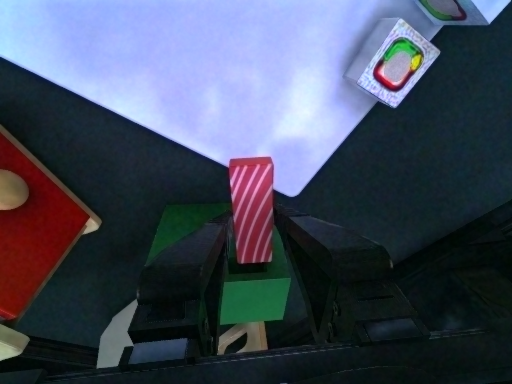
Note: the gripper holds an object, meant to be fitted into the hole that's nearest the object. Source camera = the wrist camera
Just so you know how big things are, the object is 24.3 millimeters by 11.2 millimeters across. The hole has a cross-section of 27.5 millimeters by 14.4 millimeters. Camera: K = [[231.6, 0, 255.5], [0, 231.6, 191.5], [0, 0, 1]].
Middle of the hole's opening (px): (247,264)
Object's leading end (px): (254,257)
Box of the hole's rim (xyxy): [227, 255, 267, 274]
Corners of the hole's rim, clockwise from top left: (227,257), (264,255), (267,272), (227,274)
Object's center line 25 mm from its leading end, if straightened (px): (255,232)
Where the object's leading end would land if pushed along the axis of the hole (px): (254,260)

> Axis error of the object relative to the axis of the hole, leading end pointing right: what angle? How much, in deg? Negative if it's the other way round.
4

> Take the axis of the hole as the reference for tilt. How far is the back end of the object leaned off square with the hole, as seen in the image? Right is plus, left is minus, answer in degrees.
-4°

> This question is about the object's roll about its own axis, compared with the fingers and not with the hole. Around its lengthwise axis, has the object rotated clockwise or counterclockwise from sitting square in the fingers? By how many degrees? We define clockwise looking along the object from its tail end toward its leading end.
1° clockwise

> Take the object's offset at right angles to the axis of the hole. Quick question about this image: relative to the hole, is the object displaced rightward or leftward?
It's displaced rightward.

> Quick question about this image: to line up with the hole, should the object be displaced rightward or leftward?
It should be displaced leftward.

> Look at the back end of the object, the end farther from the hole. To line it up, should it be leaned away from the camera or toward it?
Toward it

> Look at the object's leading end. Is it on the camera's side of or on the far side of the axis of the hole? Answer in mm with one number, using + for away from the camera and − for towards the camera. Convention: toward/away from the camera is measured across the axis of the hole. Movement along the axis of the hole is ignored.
4

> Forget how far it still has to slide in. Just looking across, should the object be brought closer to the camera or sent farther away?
closer
